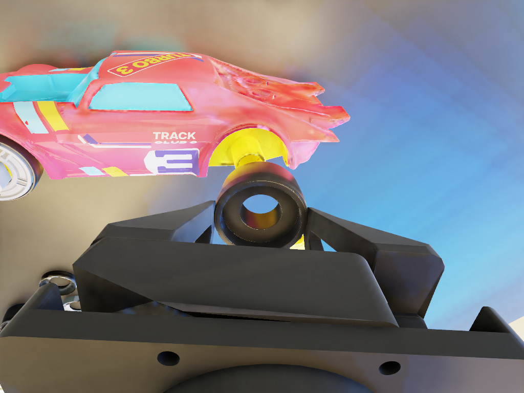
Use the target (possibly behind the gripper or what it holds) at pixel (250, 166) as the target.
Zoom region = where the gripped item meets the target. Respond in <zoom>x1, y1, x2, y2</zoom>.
<zoom>190, 120, 330, 260</zoom>
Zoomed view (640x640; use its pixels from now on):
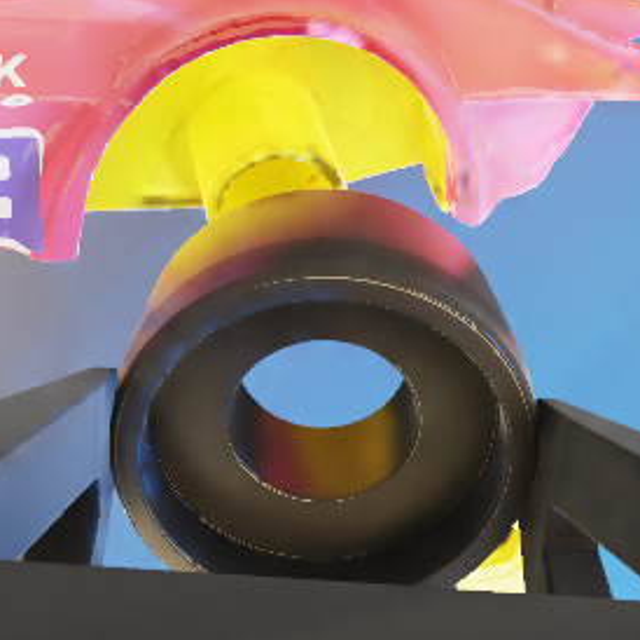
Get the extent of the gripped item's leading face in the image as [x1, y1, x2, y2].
[140, 186, 502, 498]
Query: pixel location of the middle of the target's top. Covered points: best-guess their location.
(279, 211)
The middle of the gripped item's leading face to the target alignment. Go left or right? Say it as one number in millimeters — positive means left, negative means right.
0.1
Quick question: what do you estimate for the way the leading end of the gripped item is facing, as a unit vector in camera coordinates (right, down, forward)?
[-0.01, -0.51, 0.86]
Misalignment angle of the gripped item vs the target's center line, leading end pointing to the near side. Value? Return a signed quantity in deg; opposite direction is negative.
-10
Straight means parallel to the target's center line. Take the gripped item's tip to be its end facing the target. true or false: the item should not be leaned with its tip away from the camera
true
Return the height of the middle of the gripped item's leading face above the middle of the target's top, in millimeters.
31.9 mm
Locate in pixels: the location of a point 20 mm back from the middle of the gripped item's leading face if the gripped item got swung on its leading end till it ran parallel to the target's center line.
(356, 464)
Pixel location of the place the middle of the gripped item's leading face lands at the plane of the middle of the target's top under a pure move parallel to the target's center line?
(279, 211)
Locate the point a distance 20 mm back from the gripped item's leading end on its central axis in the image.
(324, 447)
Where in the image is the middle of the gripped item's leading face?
(322, 352)
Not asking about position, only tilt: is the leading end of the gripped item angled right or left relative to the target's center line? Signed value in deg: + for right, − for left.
8
